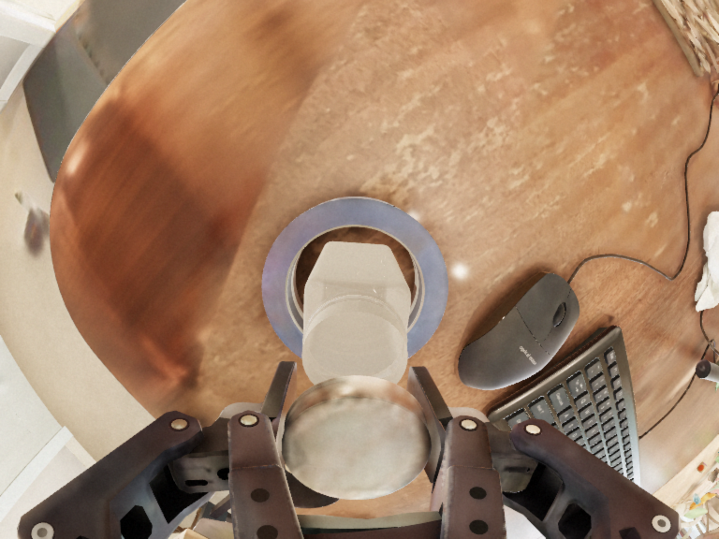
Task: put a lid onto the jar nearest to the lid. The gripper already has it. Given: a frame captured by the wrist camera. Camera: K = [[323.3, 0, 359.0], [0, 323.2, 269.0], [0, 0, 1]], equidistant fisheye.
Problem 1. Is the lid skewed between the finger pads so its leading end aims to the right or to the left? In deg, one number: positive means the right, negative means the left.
2

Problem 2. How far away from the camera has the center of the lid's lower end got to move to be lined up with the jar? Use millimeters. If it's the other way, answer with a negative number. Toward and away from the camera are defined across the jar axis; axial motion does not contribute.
-16.6

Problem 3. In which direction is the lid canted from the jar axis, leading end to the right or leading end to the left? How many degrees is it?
0°

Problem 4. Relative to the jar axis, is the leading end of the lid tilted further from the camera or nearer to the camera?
Further

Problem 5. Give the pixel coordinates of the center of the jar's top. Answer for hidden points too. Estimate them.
(354, 360)

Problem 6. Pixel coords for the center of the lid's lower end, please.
(355, 434)

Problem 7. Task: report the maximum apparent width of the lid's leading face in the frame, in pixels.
142

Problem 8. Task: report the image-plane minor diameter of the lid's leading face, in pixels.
105

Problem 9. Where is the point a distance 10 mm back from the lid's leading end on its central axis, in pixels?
(356, 455)

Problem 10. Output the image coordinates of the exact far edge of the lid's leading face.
(355, 479)

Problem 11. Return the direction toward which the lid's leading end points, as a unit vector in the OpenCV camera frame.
[-0.02, -0.20, 0.98]

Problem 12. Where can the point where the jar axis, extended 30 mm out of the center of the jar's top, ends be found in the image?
(354, 419)

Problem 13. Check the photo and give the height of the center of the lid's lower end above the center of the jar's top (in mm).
18.9

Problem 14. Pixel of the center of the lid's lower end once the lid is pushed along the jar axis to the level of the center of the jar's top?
(355, 398)
